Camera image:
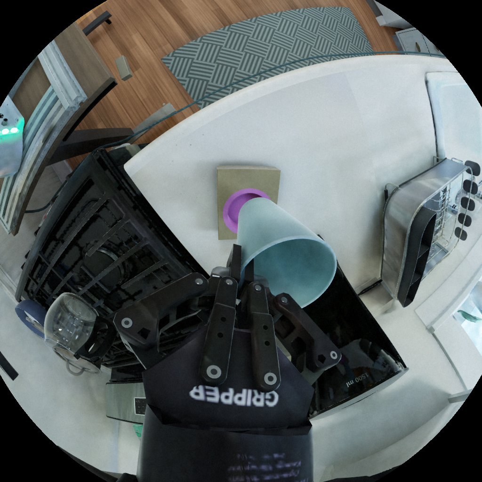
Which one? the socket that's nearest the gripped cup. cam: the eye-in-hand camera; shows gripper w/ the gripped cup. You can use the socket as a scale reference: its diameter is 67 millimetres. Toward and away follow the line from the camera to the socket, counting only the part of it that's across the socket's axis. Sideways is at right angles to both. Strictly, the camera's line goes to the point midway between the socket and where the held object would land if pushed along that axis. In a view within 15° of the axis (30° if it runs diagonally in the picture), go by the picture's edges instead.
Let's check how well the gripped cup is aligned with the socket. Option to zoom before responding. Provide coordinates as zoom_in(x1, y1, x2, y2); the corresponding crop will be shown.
zoom_in(200, 130, 390, 320)
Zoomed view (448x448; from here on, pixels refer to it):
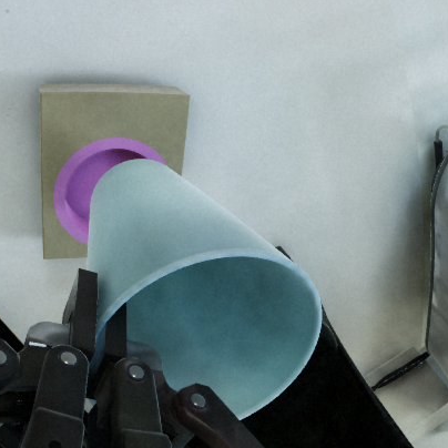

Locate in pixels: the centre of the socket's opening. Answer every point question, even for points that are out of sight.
[114, 196]

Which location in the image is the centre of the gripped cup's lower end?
[137, 202]

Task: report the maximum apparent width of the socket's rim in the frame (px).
99 px

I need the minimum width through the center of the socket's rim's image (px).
89 px

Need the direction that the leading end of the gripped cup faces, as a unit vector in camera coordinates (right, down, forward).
[-0.12, -0.53, 0.84]

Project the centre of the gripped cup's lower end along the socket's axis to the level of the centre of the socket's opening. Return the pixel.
[124, 177]

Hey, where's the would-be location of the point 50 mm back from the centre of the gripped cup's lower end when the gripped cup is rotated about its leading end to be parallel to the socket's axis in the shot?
[158, 245]

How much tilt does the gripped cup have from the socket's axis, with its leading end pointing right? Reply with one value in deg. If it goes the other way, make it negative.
1

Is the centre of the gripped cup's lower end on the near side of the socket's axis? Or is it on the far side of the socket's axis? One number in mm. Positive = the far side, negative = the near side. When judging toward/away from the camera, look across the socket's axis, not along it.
-9.1

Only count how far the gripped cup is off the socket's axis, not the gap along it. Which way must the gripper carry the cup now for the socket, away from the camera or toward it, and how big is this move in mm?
Away from the camera, 9.1 mm.
